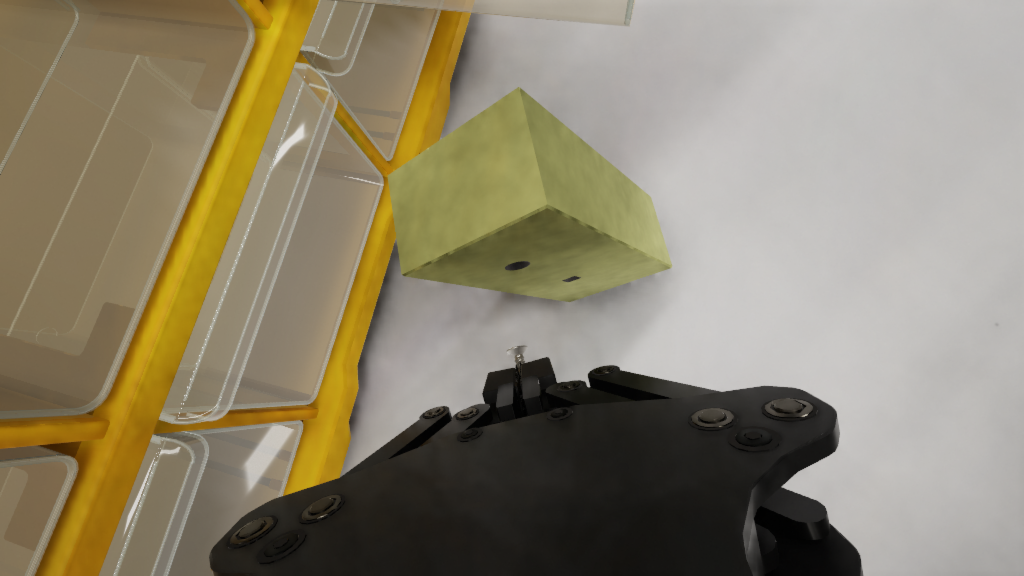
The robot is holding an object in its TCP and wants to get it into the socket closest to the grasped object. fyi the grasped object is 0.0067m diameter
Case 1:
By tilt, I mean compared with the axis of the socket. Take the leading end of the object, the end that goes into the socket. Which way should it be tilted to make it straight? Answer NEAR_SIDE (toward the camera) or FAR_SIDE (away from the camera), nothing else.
NEAR_SIDE
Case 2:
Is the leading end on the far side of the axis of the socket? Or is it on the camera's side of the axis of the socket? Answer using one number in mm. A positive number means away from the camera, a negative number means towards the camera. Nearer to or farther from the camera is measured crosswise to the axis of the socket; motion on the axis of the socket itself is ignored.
-2.8
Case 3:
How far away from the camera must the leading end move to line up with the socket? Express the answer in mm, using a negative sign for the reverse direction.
2.8
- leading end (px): (517, 348)
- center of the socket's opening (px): (517, 265)
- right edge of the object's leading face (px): (527, 346)
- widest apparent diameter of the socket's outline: 24 px
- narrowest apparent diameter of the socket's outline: 7 px
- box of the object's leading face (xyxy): [506, 345, 527, 351]
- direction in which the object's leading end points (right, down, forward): [-0.21, -0.91, 0.35]
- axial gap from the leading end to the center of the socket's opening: 27.0 mm
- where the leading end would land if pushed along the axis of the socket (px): (500, 266)
